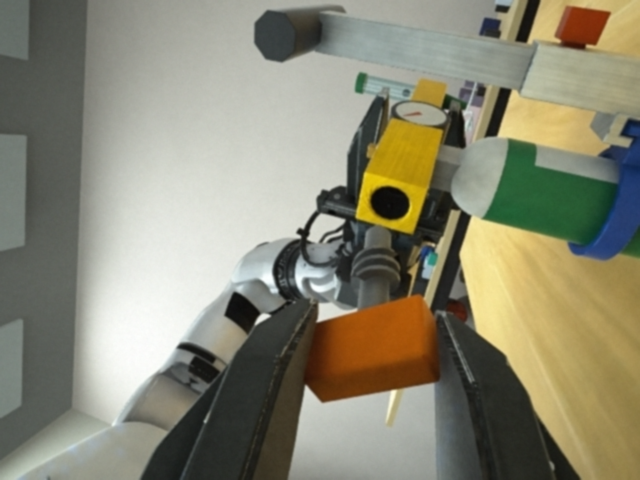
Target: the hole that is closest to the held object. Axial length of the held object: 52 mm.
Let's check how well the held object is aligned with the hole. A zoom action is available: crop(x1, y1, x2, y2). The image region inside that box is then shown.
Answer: crop(290, 140, 450, 300)
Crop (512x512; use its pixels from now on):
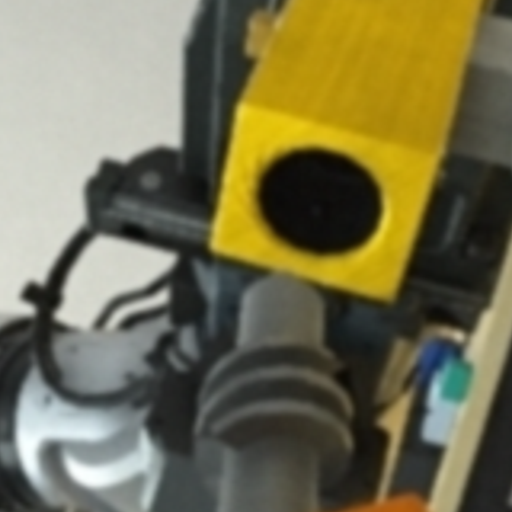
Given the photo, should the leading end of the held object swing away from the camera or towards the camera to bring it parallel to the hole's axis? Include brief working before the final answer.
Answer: Leading end at (284, 279)
20 mm back along its center line: (273, 423)
If it were straight, that would be at (231, 430)
The difference has a component of 17.8 px towards the camera
At about 8.75 px/mm, that's 17.8 / 8.75 = 2.0 mm
Its rear end leans asin(2.0 / 20) = 6° that way, so its leading end points away from the camera
Answer: Towards
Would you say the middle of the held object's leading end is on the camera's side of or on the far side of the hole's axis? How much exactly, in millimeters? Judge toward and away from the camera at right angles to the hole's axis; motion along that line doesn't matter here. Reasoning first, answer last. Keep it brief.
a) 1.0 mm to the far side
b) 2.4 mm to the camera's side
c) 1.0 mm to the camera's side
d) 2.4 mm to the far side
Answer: Leading end at (284, 279), hole at (317, 205)
Gap along the axis ≈ 15.6 mm
Pushed straight in, it lands at (317, 184)
Its miss has a component of 19.7 px towards the camera
Scale that way ≈ 8.21 px/mm
Offset = 19.7 / 8.21 = 2.4 mm
Answer: b
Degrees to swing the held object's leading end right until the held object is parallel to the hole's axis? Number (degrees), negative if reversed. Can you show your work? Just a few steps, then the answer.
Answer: Leading end at (284, 279)
20 mm back along its center line: (273, 423)
If it were straight, that would be at (231, 430)
The difference has a component of 37.4 px right
At about 12.74 px/mm, that's 37.4 / 12.74 = 2.9 mm
Its rear end leans asin(2.9 / 20) = 8° that way, so its leading end points left
Answer: 8
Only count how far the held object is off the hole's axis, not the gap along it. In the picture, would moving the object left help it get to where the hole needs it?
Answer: No
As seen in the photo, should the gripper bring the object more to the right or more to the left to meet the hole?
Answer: It should bring it more to the right.
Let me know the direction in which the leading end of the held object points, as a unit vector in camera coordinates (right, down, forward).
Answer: [0.16, -0.59, 0.79]
